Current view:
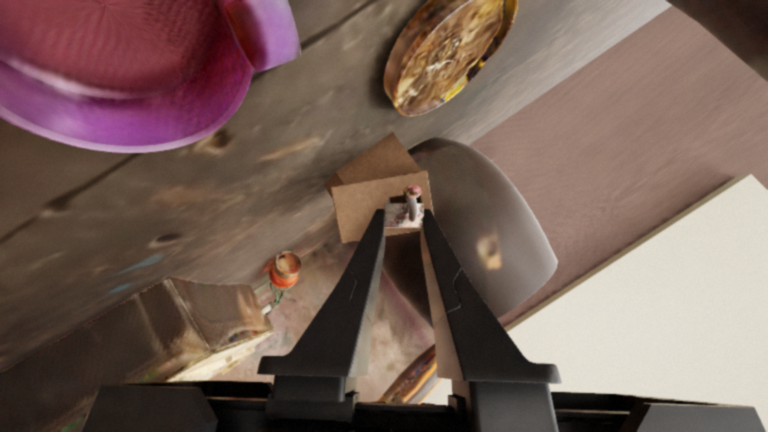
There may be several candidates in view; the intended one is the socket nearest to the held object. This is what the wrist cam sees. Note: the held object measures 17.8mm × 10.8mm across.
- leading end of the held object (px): [403, 216]
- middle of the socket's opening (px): [405, 205]
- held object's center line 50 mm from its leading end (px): [412, 204]
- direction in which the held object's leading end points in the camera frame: [0.01, 0.08, 1.00]

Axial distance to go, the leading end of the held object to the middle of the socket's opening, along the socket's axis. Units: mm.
Can't tell exactly from nearly end-on: about 22 to 39 mm. A side view would settle it.
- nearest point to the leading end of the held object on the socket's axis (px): [405, 210]
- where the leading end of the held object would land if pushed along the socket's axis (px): [403, 210]
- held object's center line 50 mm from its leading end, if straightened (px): [403, 239]

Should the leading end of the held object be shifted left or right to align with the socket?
right

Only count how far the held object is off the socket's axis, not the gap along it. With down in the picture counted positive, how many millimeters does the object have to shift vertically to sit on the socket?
-3 mm

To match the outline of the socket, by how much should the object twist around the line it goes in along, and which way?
Anticlockwise, 10°.

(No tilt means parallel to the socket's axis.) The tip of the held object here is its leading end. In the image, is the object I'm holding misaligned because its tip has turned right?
No

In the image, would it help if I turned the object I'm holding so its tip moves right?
Yes

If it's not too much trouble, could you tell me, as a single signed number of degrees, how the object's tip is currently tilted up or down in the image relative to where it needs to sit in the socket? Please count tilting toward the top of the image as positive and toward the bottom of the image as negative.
-13°
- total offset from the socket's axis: 3 mm
